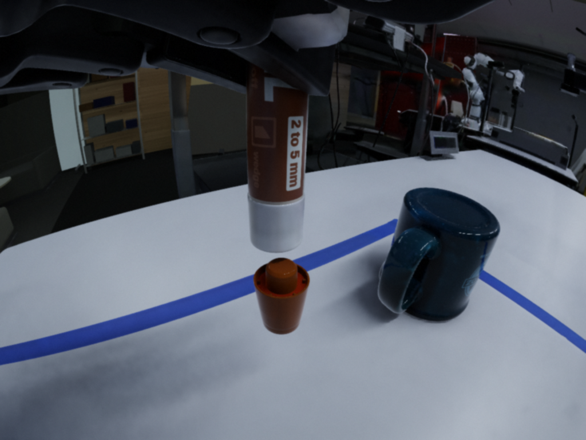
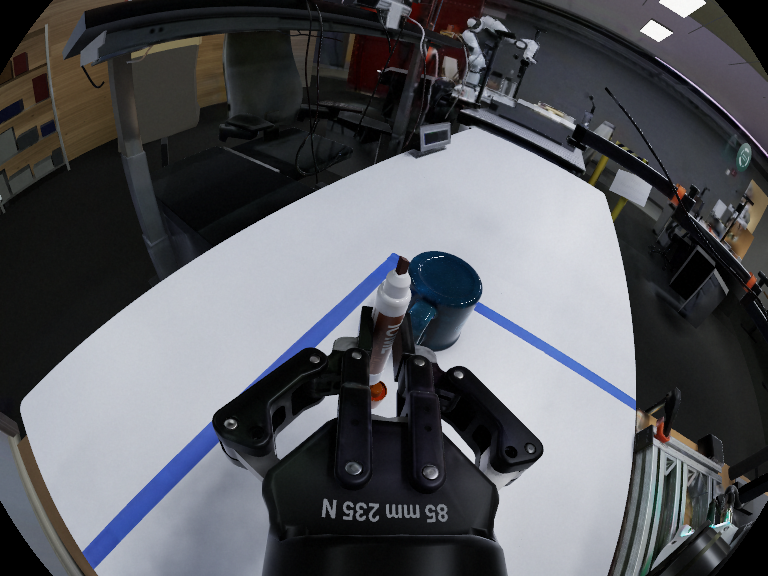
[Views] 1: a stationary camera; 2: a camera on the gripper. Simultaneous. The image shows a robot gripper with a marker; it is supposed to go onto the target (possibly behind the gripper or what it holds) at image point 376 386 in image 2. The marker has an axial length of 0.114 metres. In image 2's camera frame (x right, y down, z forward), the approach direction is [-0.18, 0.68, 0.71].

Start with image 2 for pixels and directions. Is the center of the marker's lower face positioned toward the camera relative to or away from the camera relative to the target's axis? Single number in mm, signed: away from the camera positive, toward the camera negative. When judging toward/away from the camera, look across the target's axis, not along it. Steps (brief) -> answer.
Image 2: lower end at x=369, y=374, target at x=376, y=386
Image 1: lower end at x=276, y=237, target at x=281, y=265
Let g be the gap along the axis, d the offset away from image 2's camera, and s the offset to the right in image 2
s ≈ -7.7 mm
In image 2 it looks 6.8 mm out along the axis: 0.45 g + 0.89 d + 0.03 s = 6.8
In image 1 it looks 9.4 mm out along the axis: 0.78 g + 0.47 d - 0.42 s = 9.4
Solving: g = 4.5 mm, d = 5.6 mm
Answer: +5.6
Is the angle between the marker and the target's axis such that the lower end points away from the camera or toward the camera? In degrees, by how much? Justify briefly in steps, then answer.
Lower end at x=369, y=374
50 mm back along its center line: x=380, y=337
If it were straight, that would be at x=380, y=336
The difference has a component of 0.1 px toward the camera
At about 1.35 px/mm, that's 0.1 / 1.35 = 0.1 mm
Its upper end leans asin(0.1 / 50) = 0° that way
Answer: 0°
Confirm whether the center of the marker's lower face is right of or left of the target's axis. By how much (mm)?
Left, 7.7 mm
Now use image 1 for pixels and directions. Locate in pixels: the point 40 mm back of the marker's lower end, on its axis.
x=277, y=117
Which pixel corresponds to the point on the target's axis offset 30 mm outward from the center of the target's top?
x=282, y=175
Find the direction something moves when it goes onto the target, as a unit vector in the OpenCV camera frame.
[-0.03, 0.88, 0.48]
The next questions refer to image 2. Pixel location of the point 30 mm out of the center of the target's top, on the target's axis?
x=383, y=367
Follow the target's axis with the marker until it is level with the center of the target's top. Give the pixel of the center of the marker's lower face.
x=368, y=377
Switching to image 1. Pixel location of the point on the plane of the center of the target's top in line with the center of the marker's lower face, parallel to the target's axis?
x=276, y=248
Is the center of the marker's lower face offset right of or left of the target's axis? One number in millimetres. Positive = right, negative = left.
-1.8
